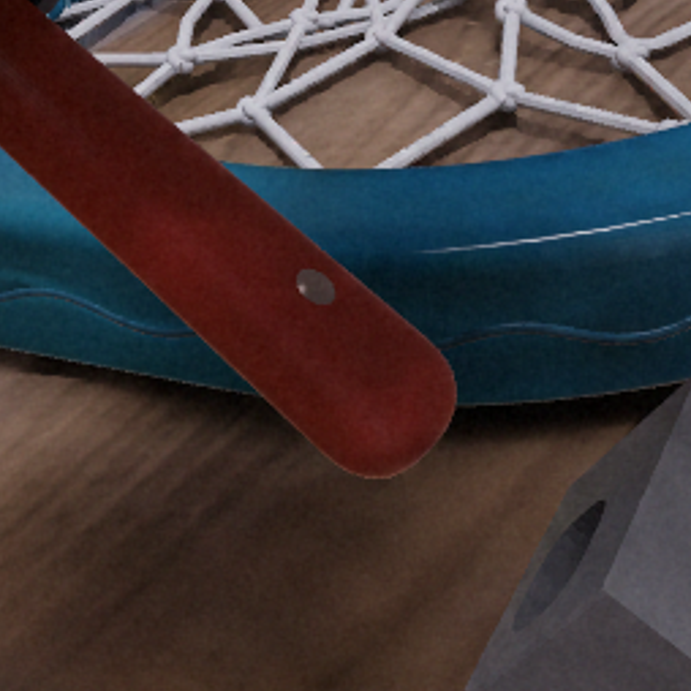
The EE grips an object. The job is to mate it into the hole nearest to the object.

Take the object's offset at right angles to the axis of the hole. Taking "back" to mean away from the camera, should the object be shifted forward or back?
back
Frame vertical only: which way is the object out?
Toward the top
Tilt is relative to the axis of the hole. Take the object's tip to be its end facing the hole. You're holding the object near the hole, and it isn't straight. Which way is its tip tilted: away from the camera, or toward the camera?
away
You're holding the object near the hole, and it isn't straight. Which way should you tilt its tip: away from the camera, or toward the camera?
toward
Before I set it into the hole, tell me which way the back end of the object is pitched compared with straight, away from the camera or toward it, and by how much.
Toward the camera by 2°
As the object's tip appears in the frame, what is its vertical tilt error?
Tip tilted down
